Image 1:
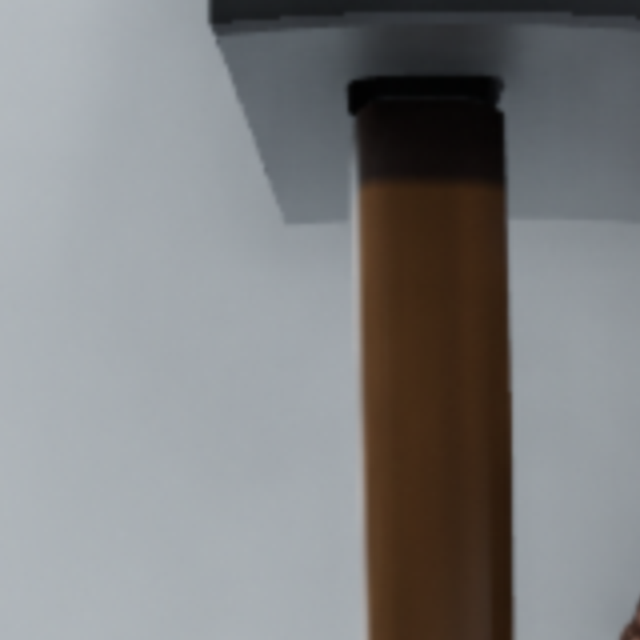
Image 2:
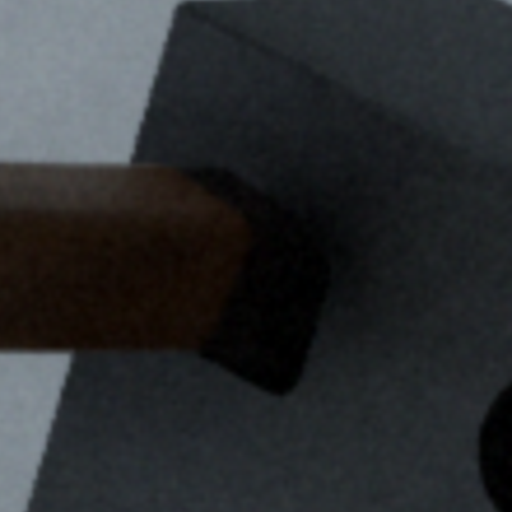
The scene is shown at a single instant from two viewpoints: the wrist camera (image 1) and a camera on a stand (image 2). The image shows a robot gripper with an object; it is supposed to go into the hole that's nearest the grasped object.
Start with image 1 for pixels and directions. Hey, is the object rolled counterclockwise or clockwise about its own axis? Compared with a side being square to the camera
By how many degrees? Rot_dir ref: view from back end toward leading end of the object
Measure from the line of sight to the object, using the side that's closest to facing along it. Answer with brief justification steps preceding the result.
Across its leading end, its midline runs from [352, 114] to [497, 118]
Square to the camera, that would run from [352, 117] to [498, 115]
So it's rolled about 7° clockwise
Answer: Clockwise, 7 degrees

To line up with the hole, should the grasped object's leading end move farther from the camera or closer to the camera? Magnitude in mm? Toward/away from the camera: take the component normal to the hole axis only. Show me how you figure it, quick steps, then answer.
Image 1: leading end at [425, 115], hole at [424, 98]
Image 2: leading end at [243, 258], hole at [254, 298]
Let g be the gap along the axis, d the offset away from image 1's camera, and s the offset to the right in image 1
s ≈ 0.0 mm
In image 1 it looks 1.0 mm out along the axis: 0.95 g + 0.32 d = 1.0
In image 2 it looks -2.0 mm across the axis (down is positive): 0.9 d + 0.44 s = -2.0
Solving: g = 1.8 mm, d = -2.2 mm
Answer: Farther, 2.2 mm

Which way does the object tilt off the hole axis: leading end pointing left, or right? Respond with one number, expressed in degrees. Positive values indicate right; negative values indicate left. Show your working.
Leading end at [425, 115]
20 mm back along its center line: [432, 464]
If it were straight, that would be at [438, 465]
The difference has a component of 5.2 px left
At about 19.23 px/mm, that's 5.2 / 19.23 = 0.3 mm
Its back end leans asin(0.3 / 20) = 1° that way, so its leading end points right
Answer: 1

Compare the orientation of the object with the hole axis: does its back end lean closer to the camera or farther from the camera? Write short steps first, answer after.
If it were straight, the object would be seen about 72° from end-on
It's seen about 68° from end-on
Its back end leans 72 - 68 = 4° closer to the camera, so its leading end points farther from the camera
Answer: Closer

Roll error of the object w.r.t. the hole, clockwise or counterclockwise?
Clockwise
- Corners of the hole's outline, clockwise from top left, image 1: [345, 77], [508, 75], [493, 118], [349, 121]
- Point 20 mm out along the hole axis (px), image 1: [436, 434]
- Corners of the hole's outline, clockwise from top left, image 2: [216, 191], [338, 256], [292, 406], [171, 340]
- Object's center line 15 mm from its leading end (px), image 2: [55, 256]
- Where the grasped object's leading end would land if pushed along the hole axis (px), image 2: [265, 256]
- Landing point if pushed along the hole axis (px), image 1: [423, 85]

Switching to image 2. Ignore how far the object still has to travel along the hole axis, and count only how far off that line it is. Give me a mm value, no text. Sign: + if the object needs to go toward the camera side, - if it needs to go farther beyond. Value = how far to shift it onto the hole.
-1.0

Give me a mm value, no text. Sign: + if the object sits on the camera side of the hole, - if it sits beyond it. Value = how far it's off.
1.0
